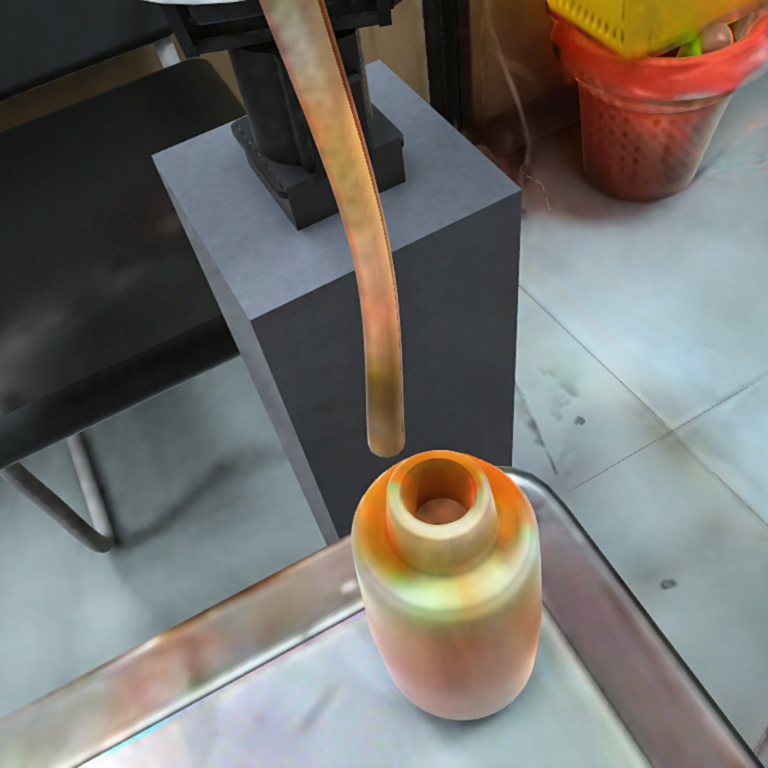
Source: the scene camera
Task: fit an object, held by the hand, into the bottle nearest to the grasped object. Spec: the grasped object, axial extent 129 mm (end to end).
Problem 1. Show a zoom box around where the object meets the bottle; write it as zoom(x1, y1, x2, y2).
zoom(250, 310, 510, 570)
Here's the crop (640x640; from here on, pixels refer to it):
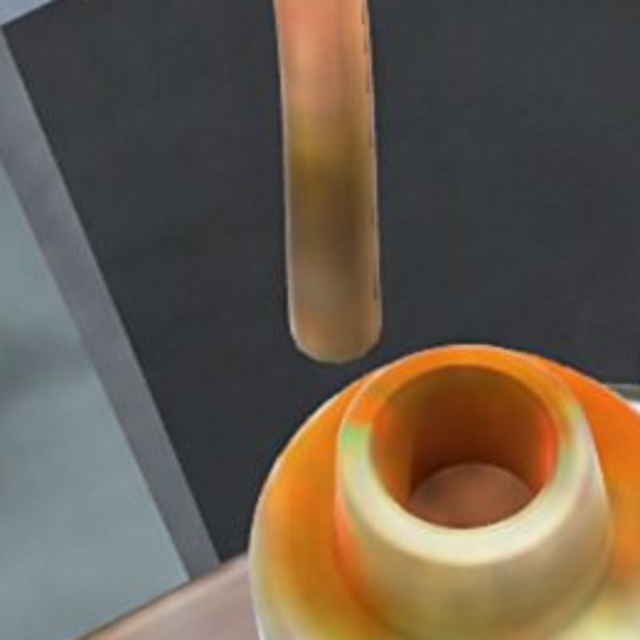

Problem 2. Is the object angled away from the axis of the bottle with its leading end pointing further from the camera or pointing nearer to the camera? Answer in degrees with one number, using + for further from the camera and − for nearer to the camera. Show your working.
If it were straight, the object would be seen about 32° from end-on
It's seen about 36° from end-on
Its back end leans 36 - 32 = 4° further from the camera, so its leading end points nearer to the camera
=> -4

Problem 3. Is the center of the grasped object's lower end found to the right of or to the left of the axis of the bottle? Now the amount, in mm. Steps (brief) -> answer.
Leading end at (337, 332), bottle at (462, 446)
Gap along the axis ≈ 13.3 mm
Pushed straight in, it lands at (356, 415)
Its miss has a component of 98.5 px to the left
Scale that way ≈ 12.28 px/mm
Offset = 98.5 / 12.28 = 8.0 mm
=> left, 8.0 mm

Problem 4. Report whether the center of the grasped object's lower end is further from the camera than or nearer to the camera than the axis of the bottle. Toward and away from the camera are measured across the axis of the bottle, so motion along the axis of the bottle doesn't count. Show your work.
Leading end at (337, 332), bottle at (462, 446)
Gap along the axis ≈ 13.3 mm
Pushed straight in, it lands at (356, 415)
Its miss has a component of 49.1 px further from the camera
Scale that way ≈ 10.92 px/mm
Offset = 49.1 / 10.92 = 4.5 mm
=> further
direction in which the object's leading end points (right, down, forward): [0.12, 0.64, 0.76]
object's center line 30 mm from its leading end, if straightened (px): (282, 89)
